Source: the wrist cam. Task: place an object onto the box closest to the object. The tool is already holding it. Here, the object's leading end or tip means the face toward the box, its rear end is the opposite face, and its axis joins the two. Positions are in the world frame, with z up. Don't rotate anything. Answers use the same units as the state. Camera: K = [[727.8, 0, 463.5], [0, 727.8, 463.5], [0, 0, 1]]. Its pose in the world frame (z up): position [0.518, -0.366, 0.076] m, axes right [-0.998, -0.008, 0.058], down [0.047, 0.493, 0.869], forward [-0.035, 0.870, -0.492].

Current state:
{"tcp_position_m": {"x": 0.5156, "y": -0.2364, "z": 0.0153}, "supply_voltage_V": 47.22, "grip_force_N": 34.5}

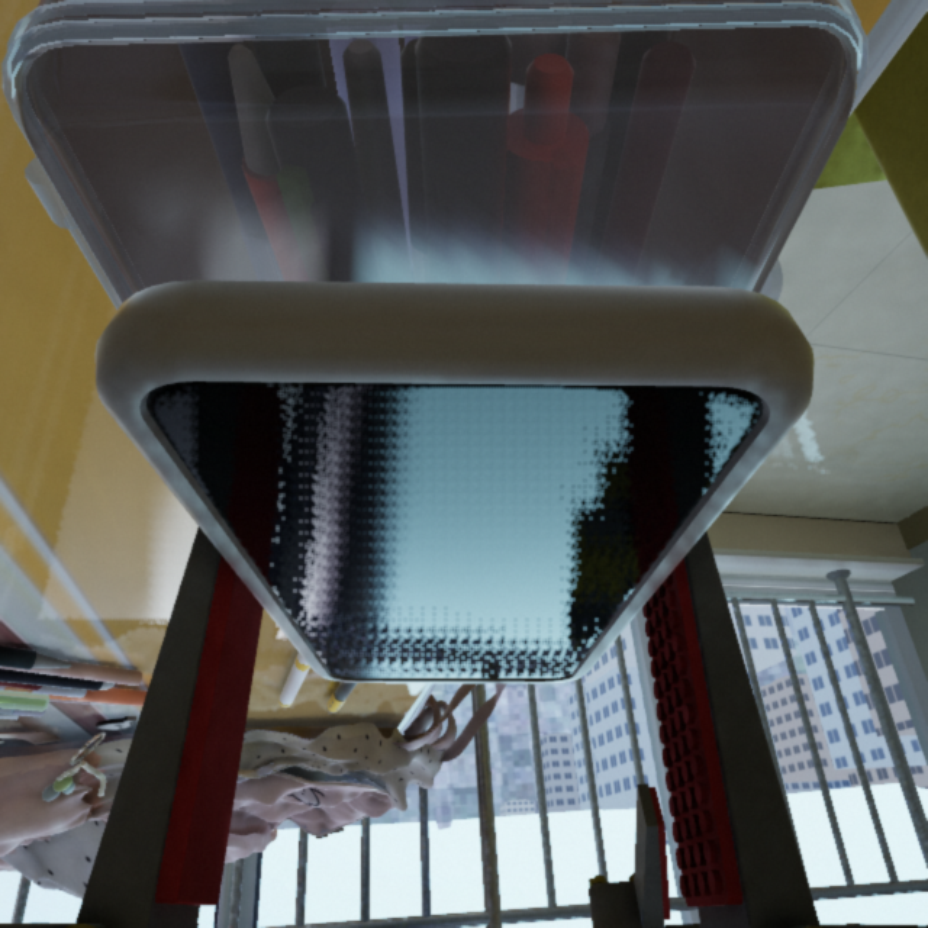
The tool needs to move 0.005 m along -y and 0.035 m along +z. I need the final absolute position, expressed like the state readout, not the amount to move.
{"x": 0.5156, "y": -0.2414, "z": 0.0503}

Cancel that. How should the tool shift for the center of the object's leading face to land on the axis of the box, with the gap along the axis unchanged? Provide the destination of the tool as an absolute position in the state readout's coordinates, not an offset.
{"x": 0.5154, "y": -0.2364, "z": 0.0153}
